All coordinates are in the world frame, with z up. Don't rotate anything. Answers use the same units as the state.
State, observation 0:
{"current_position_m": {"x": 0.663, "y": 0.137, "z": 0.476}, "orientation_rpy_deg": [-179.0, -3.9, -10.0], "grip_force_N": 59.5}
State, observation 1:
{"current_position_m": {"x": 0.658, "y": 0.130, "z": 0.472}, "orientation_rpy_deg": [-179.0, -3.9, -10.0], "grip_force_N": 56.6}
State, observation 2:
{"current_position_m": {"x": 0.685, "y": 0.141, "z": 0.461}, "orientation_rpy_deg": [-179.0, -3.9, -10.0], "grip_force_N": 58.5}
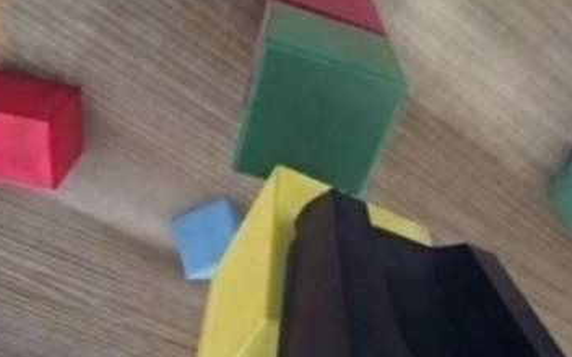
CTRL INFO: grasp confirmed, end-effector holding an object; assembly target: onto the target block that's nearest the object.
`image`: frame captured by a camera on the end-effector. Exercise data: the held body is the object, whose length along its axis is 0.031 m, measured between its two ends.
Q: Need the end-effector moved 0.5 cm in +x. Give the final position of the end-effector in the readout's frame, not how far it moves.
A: {"x": 0.690, "y": 0.141, "z": 0.461}
